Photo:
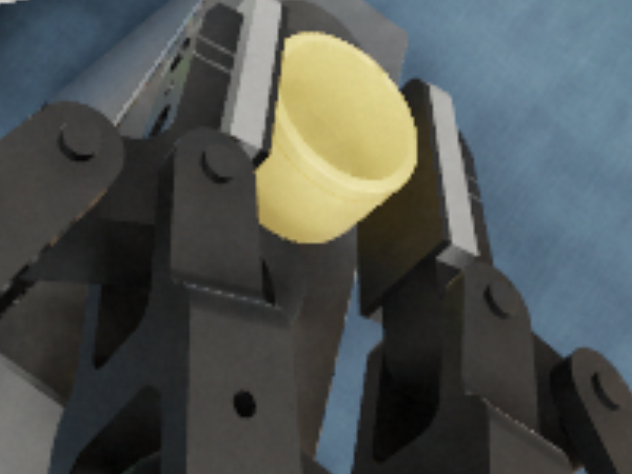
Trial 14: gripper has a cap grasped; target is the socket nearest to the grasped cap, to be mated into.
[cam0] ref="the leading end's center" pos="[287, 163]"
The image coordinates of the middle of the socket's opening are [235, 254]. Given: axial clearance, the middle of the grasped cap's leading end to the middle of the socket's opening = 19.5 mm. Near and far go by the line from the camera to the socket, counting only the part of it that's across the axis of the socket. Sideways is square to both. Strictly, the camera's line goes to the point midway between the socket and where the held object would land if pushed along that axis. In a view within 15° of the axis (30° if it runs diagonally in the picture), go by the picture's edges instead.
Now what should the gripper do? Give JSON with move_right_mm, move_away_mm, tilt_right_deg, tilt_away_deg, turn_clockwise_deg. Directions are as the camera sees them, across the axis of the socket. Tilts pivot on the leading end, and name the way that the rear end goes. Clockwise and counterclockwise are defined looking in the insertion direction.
{"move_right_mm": 4.7, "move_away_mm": -4.7, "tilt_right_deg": -1, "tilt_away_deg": 3, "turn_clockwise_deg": 0}

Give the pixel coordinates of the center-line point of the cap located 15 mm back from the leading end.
[333, 118]

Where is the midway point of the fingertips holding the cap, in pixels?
[322, 95]

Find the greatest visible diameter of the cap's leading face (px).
173 px

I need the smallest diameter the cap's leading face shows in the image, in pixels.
121 px

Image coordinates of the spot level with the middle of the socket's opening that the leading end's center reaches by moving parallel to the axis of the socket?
[232, 220]
